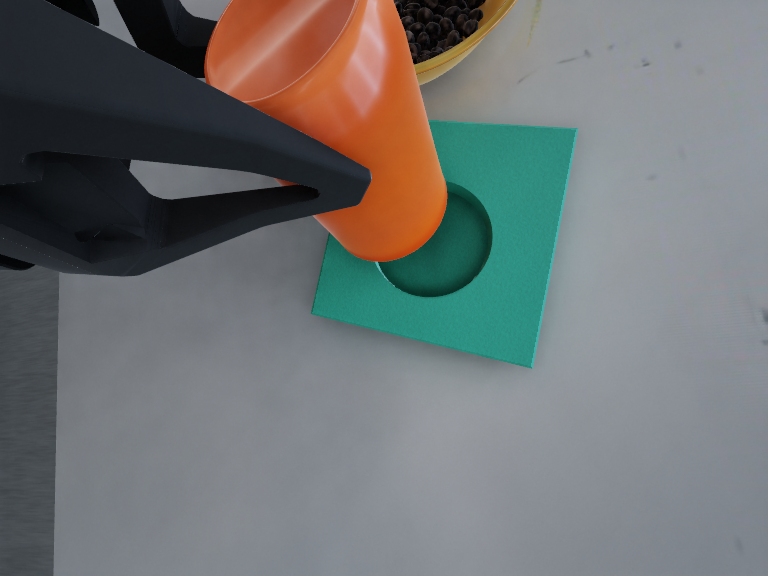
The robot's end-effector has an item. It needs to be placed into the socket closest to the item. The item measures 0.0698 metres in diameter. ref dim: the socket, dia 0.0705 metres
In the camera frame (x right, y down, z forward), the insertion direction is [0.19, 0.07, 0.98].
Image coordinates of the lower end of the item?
[385, 204]
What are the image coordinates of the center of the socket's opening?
[428, 237]
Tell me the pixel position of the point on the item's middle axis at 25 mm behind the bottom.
[369, 178]
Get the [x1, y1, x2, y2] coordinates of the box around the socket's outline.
[371, 180, 492, 297]
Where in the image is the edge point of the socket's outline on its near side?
[444, 295]
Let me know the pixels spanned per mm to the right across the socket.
1.7
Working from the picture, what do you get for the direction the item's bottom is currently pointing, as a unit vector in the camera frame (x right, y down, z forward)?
[0.31, 0.18, 0.93]
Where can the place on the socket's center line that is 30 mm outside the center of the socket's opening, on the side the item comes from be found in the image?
[428, 219]
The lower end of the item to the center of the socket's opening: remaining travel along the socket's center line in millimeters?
8.0 mm
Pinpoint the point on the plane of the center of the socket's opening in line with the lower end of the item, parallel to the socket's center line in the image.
[387, 209]
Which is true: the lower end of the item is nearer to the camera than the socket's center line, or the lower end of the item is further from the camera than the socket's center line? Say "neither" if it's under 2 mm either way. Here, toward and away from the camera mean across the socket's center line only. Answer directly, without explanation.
further
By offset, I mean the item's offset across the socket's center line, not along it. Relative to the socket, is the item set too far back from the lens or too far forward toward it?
Too far back from the lens, 24.1 mm.
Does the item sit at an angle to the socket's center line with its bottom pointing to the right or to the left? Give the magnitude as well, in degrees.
6 degrees right
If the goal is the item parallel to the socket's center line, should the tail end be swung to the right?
yes
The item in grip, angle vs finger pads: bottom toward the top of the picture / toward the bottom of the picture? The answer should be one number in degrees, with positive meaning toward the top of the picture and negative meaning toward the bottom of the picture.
0
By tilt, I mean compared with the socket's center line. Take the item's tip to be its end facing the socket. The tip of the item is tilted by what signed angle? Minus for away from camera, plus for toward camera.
+8°
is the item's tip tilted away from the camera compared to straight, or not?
no
